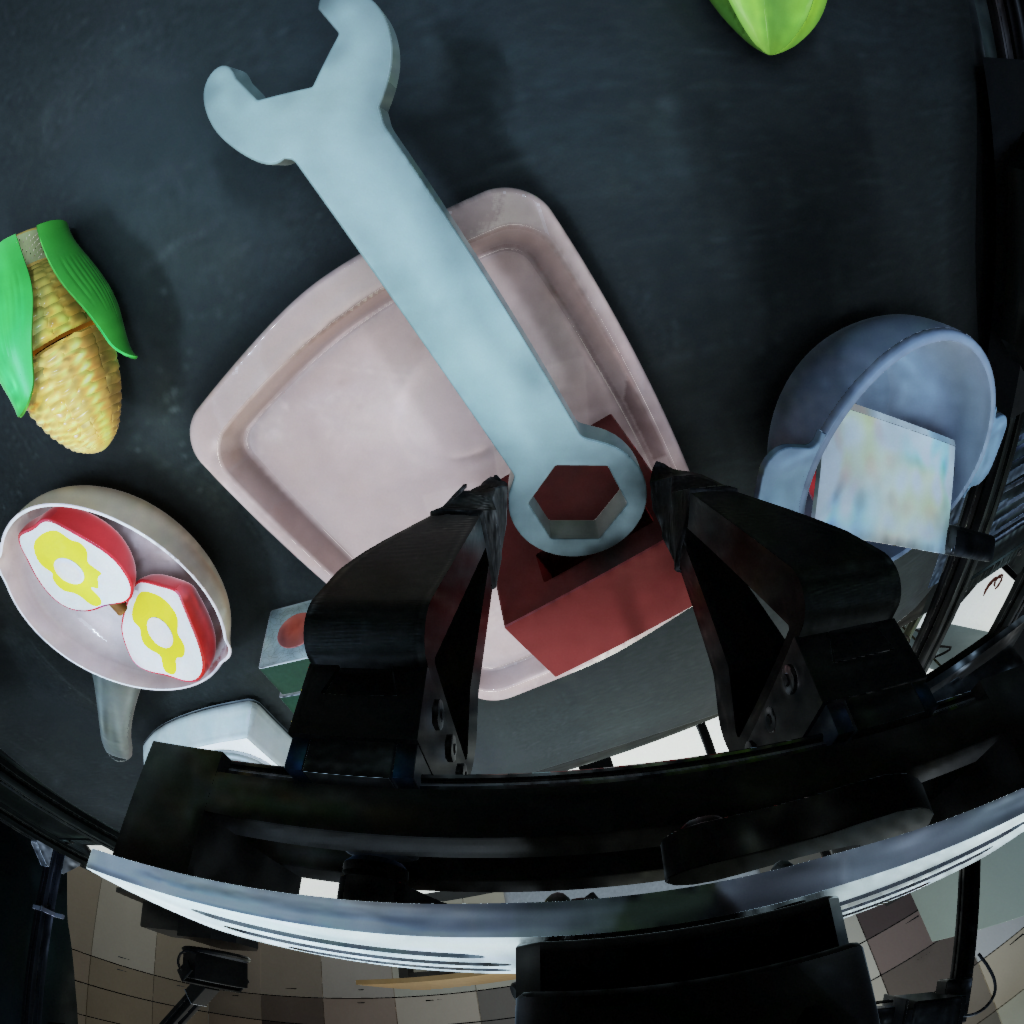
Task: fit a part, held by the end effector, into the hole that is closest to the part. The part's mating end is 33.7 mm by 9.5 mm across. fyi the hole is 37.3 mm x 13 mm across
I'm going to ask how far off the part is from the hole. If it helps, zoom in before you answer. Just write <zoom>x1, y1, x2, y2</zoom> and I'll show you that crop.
<zoom>300, 200, 810, 710</zoom>
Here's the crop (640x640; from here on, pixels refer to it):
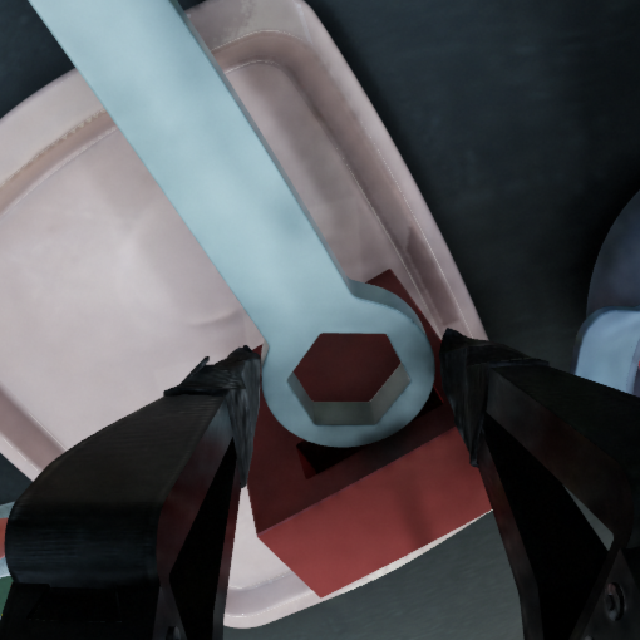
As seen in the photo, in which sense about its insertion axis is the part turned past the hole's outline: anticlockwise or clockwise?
clockwise
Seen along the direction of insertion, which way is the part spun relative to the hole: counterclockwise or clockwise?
It's spun clockwise.
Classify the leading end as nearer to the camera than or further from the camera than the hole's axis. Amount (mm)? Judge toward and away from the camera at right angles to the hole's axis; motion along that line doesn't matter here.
nearer, 4.1 mm
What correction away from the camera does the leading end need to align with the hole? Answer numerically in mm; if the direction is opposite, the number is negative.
+4.1
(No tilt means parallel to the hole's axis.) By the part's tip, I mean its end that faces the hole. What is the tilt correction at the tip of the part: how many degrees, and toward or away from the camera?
5.8° away from the camera
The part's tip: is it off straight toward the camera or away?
Toward, by 5.8°.
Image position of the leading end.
(382, 426)
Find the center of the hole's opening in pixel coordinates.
(367, 425)
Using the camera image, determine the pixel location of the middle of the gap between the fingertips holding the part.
(345, 353)
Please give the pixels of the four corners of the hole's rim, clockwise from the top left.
(295, 444), (425, 371), (444, 403), (306, 480)
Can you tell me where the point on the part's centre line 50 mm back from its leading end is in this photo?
(276, 253)
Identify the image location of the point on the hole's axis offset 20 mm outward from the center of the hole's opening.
(330, 369)
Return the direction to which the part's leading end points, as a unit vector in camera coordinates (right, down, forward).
[0.51, 0.71, 0.49]
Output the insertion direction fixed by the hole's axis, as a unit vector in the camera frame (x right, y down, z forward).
[0.51, 0.64, 0.57]
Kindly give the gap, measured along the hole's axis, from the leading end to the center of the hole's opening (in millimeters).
0.7 mm
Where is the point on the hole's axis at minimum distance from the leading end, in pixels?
(366, 423)
